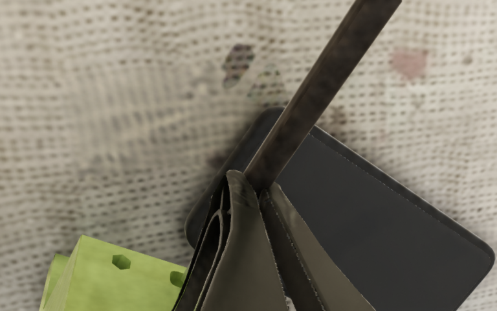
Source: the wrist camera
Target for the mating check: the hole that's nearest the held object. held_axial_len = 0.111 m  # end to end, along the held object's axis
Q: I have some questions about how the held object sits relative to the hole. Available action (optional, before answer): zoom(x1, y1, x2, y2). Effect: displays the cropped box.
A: zoom(130, 211, 230, 311)
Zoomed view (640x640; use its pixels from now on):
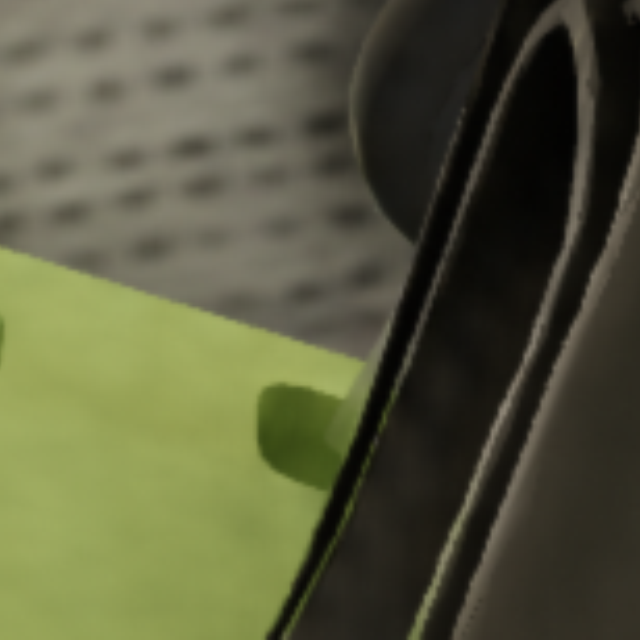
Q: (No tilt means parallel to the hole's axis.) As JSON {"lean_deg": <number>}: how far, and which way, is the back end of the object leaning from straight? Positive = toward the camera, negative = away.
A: {"lean_deg": 12.3}
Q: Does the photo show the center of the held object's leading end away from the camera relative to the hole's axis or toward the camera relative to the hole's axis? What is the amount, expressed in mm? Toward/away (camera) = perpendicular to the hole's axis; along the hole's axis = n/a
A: toward, 2.3 mm
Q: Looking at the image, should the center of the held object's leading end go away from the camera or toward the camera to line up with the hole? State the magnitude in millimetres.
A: away, 2.3 mm
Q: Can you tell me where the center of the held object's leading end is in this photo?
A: (374, 447)
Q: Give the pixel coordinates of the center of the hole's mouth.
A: (330, 443)
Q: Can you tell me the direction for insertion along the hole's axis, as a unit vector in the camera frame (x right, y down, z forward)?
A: [-0.49, 0.77, 0.41]
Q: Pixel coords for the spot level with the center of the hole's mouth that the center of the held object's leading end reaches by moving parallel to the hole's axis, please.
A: (346, 488)
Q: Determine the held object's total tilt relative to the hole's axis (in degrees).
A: 12.3 degrees
